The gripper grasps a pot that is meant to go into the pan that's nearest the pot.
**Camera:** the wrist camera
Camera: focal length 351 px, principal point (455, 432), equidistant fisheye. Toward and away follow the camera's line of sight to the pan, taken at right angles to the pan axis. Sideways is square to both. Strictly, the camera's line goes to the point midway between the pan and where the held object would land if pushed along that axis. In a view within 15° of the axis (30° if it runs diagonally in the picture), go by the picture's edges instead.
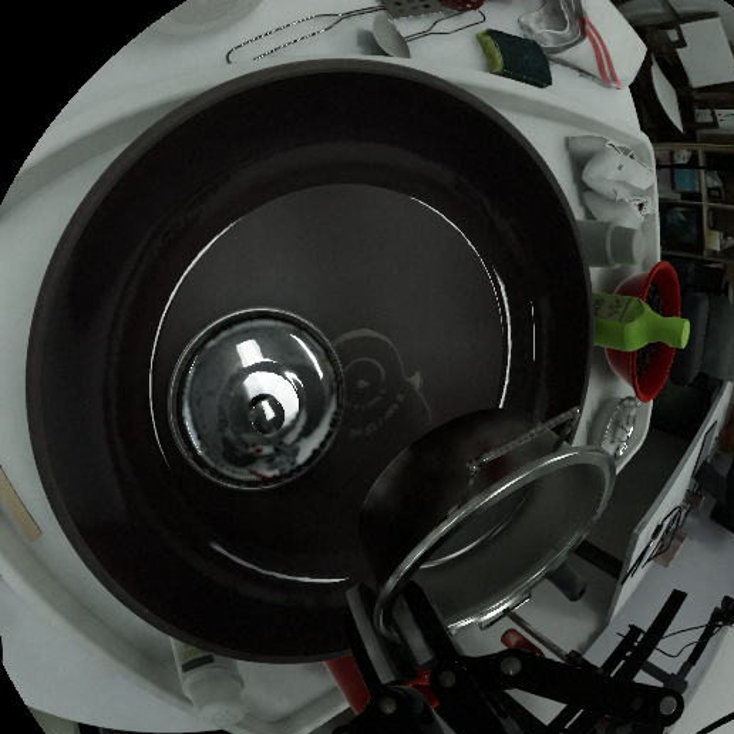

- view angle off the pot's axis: 58°

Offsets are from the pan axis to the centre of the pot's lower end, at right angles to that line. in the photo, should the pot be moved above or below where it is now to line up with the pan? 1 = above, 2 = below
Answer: 1

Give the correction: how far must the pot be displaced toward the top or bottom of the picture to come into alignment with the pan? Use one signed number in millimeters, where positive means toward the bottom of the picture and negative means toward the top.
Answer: -18.7 mm
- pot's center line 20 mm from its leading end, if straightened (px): (494, 521)
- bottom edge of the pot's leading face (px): (390, 563)

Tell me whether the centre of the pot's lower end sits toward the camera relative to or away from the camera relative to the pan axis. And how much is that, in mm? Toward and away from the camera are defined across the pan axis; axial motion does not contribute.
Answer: 12.7 mm away

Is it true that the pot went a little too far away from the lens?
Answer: Yes
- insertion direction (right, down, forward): [-0.64, -0.34, 0.69]
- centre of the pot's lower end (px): (458, 497)
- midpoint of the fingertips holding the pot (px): (377, 586)

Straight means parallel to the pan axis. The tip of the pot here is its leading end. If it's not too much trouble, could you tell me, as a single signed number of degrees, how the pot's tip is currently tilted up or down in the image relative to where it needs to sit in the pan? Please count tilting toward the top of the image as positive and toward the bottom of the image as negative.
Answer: +15°

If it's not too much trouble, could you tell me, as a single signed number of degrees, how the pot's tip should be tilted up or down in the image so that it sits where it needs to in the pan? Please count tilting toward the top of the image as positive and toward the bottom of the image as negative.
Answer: -15°
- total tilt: 15°
